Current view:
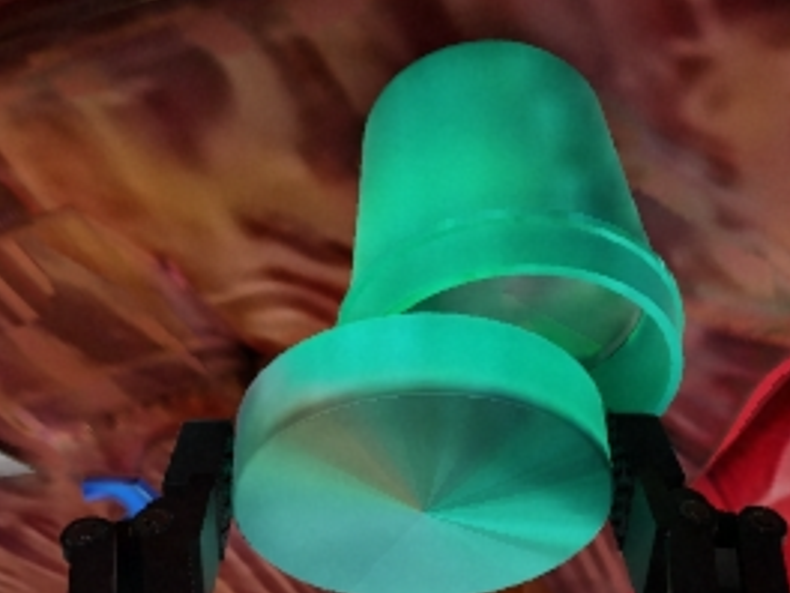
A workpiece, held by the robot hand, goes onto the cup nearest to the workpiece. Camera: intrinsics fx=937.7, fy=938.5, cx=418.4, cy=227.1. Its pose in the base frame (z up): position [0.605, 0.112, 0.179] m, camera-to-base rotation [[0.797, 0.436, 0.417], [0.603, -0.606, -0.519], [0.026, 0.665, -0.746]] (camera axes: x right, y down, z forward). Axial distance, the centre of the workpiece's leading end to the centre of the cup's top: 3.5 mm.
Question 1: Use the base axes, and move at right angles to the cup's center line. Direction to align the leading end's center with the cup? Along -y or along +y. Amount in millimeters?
+y, 18 mm
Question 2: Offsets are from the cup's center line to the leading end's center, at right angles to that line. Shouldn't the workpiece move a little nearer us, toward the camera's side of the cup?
Yes
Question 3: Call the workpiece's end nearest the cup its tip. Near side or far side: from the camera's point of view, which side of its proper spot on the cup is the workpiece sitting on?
Far side
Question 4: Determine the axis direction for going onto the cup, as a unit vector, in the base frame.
[0.00, 0.00, -1.00]
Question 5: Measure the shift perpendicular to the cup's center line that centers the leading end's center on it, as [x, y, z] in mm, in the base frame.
[7.4, 17.9, 0.0]
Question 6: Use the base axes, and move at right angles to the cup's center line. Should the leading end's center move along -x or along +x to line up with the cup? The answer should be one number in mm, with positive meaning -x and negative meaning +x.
-7
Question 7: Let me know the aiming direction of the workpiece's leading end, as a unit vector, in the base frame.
[-0.01, 0.00, -1.00]
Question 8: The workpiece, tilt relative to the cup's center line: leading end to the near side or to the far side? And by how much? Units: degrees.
Near side, 1°
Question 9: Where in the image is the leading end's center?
(420, 436)
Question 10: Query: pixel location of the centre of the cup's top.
(514, 385)
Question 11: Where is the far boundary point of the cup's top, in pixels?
(516, 480)
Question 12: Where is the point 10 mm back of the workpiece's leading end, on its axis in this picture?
(422, 485)
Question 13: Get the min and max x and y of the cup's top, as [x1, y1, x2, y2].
[348, 264, 684, 480]
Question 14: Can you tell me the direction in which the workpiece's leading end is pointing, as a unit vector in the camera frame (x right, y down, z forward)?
[-0.03, -0.67, 0.74]
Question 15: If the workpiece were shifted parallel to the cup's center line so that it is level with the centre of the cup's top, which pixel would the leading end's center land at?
(420, 420)
